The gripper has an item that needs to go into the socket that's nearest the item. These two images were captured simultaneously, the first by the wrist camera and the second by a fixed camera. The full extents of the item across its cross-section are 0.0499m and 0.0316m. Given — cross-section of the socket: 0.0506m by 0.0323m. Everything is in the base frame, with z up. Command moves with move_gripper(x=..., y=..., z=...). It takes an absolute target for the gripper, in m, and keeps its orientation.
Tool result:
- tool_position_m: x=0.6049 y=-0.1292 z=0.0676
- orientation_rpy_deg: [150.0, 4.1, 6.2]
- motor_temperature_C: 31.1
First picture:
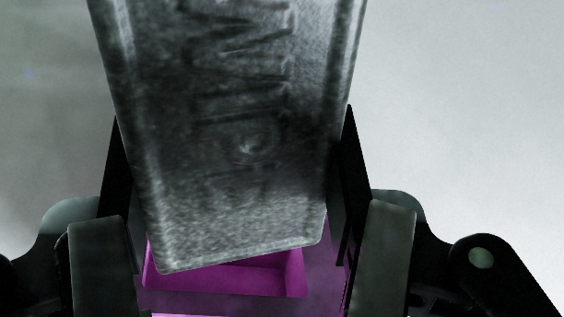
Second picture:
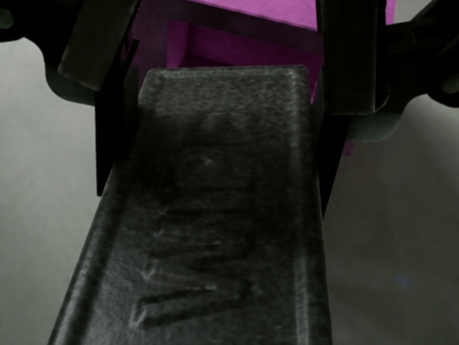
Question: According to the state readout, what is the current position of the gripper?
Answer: x=0.6049 y=-0.1292 z=0.0676
